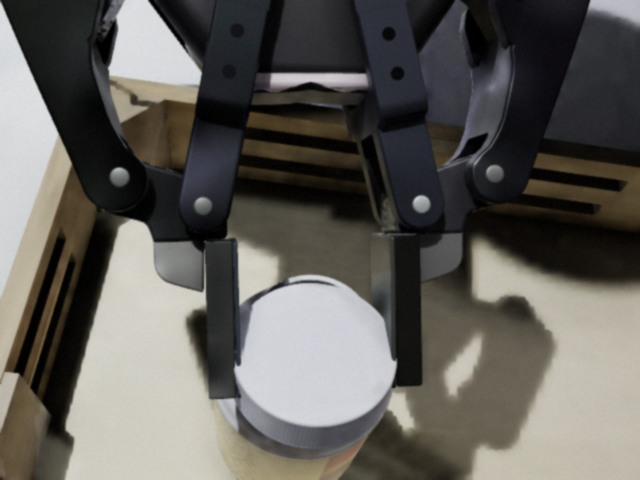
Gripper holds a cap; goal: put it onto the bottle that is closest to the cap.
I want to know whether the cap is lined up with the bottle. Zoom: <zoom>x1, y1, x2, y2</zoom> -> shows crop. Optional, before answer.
<zoom>160, 150, 490, 480</zoom>
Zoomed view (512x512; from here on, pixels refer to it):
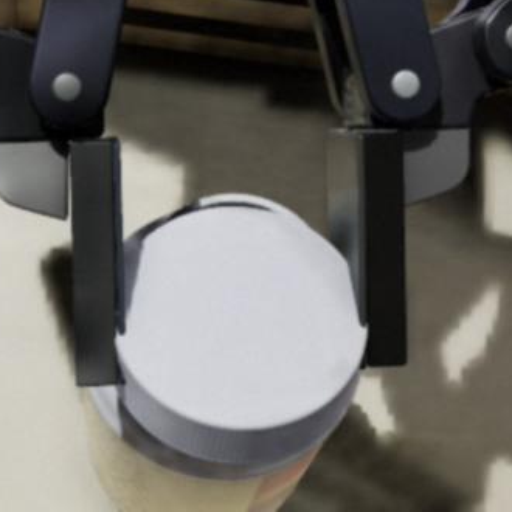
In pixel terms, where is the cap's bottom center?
(234, 346)
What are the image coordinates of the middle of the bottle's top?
(237, 280)
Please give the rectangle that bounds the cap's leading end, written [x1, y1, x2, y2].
[107, 243, 358, 465]
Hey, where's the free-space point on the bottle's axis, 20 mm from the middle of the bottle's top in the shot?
(251, 232)
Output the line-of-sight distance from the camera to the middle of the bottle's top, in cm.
19.5 cm
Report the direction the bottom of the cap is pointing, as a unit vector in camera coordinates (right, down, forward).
[-0.09, 0.65, 0.75]
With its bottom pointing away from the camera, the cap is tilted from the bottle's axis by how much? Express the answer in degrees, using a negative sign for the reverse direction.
-10.0
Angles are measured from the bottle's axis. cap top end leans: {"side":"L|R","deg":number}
{"side":"L","deg":3.7}
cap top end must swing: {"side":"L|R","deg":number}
{"side":"R","deg":3.7}
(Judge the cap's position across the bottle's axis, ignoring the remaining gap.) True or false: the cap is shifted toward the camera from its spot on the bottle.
True
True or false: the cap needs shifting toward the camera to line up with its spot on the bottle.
False
